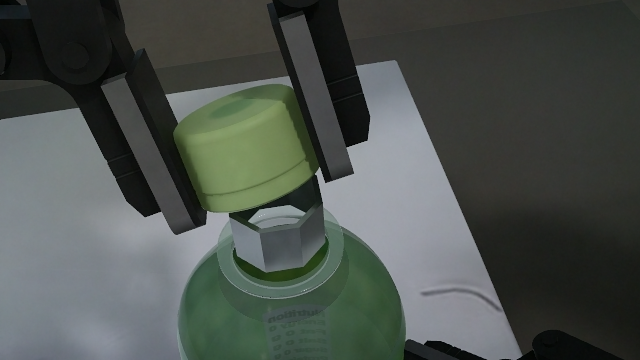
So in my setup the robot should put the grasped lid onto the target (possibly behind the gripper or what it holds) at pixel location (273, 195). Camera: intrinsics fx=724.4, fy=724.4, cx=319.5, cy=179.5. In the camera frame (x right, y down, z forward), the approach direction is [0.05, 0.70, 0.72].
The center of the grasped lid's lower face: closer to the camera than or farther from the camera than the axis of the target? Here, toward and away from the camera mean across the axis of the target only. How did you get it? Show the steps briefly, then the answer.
Lower end at (260, 179), target at (273, 195)
Gap along the axis ≈ 8.3 mm
Pushed straight on, it lands at (264, 204)
Its miss has a component of 7.3 px closer to the camera
Scale that way ≈ 3.07 px/mm
Offset = 7.3 / 3.07 = 2.4 mm
Answer: closer
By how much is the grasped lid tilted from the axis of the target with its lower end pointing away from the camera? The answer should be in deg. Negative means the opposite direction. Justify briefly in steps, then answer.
If it were straight, the grasped lid would be seen about 45° from end-on
It's seen about 70° from end-on
Its rear end leans 70 - 45 = 25° farther from the camera, so its lower end points closer to the camera
Answer: -25
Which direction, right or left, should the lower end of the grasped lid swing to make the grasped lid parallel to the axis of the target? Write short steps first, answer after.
Lower end at (260, 179)
10 mm back along its center line: (245, 140)
If it were straight, that would be at (255, 147)
The difference has a component of 9.7 px left
At about 4.55 px/mm, that's 9.7 / 4.55 = 2.1 mm
Its rear end leans asin(2.1 / 10) = 12° that way, so its lower end points right
Answer: left
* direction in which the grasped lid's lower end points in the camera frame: [0.31, 0.87, 0.38]
